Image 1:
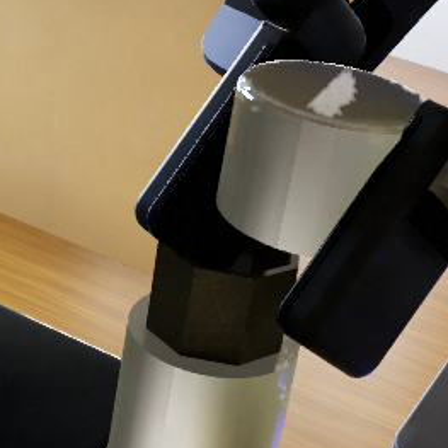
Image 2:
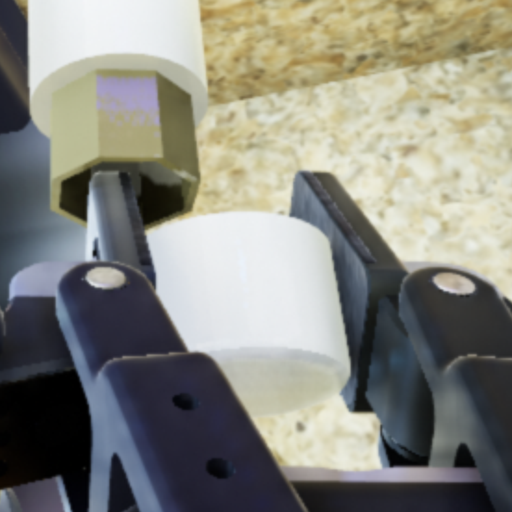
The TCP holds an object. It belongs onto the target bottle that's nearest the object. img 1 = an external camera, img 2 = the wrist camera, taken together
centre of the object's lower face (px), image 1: [314, 213]
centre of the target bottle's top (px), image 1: [231, 241]
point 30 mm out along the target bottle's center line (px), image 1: [262, 69]
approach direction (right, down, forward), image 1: [-0.19, 0.86, 0.47]
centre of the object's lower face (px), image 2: [227, 259]
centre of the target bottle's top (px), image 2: [124, 195]
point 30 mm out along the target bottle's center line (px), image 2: [134, 380]
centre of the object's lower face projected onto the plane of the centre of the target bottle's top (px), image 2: [219, 191]
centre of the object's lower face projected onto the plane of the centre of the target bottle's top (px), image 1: [299, 280]

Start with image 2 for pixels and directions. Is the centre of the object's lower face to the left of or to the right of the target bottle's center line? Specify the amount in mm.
right, 15.2 mm

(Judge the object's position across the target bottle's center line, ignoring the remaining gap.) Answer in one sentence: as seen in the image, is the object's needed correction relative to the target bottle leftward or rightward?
Its needed correction is leftward.

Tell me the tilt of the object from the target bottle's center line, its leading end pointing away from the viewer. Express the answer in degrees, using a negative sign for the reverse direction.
-1
